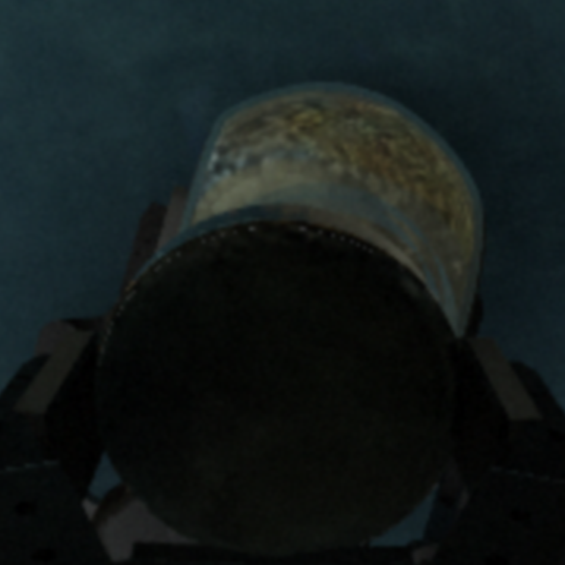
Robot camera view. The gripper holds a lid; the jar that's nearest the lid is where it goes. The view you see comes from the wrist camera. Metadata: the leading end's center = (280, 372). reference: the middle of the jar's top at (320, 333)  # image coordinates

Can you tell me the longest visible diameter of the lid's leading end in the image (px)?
339
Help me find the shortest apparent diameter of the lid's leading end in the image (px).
314
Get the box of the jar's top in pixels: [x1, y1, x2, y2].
[182, 197, 457, 455]
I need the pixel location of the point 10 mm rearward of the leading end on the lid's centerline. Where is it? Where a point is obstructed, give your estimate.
(279, 391)
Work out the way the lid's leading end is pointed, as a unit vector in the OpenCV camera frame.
[-0.03, -0.14, 0.99]
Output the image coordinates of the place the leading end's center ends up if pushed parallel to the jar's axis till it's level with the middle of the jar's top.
(281, 331)
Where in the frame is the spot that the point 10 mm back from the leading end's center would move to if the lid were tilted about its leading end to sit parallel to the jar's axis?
(279, 394)
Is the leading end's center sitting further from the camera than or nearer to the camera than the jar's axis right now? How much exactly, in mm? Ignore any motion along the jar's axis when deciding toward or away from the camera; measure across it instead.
0.8 mm nearer
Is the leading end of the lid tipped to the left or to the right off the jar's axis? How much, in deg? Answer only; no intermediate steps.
0°
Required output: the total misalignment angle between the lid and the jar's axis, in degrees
2
